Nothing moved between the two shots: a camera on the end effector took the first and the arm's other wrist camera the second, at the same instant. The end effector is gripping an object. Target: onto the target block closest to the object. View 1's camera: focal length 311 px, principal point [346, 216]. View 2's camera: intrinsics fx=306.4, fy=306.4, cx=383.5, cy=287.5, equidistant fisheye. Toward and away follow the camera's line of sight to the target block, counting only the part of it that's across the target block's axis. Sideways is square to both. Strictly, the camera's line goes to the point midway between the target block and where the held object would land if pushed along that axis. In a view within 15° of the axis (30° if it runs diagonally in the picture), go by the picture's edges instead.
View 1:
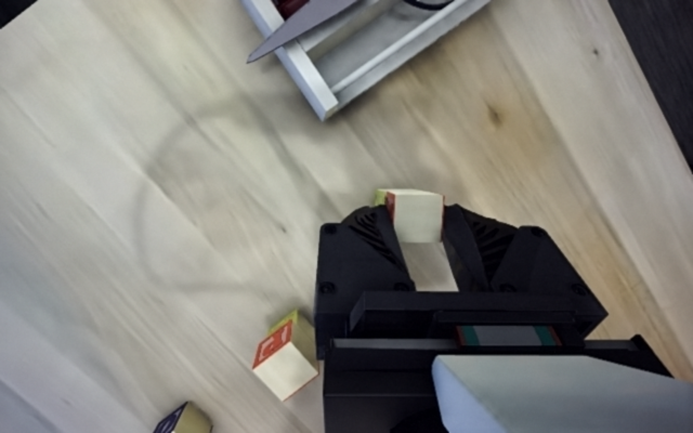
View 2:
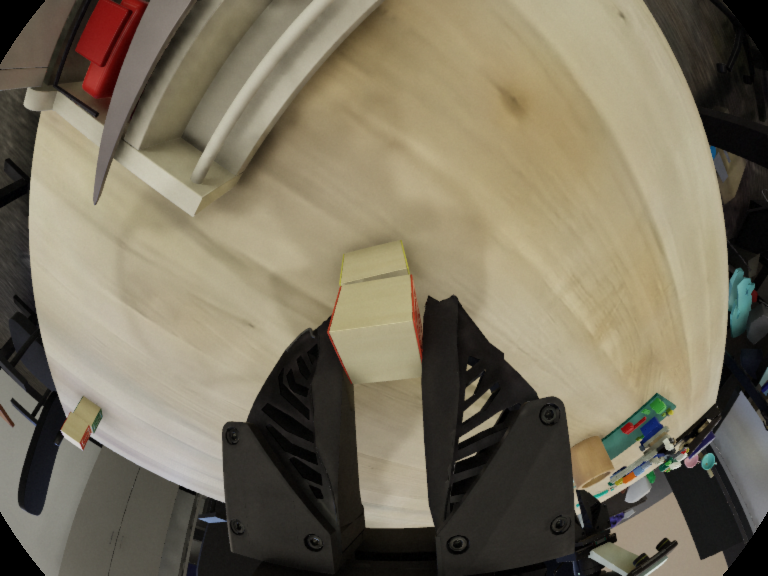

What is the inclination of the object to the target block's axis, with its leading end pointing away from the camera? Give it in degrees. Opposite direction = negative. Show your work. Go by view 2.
If it were straight, the object would be seen about 37° from end-on
It's seen about 38° from end-on
Its tail end leans 38 - 37 = 1° farther from the camera, so its leading end points closer to the camera
Answer: -1
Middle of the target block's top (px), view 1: [404, 212]
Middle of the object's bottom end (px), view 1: [407, 212]
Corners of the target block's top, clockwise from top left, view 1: [384, 191], [426, 191], [424, 232], [383, 233]
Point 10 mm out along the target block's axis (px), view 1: [409, 214]
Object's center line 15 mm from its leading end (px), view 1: [412, 215]
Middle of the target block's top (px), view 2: [381, 303]
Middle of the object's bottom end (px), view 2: [383, 307]
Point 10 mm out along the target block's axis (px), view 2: [382, 317]
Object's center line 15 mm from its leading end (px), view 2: [381, 330]
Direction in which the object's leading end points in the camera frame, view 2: [0.04, -0.56, 0.83]
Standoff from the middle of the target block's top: 3.8 mm
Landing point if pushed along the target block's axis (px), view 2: [382, 302]
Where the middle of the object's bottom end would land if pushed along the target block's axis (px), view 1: [405, 211]
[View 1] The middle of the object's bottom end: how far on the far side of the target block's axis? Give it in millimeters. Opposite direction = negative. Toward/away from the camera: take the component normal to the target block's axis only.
+0.4
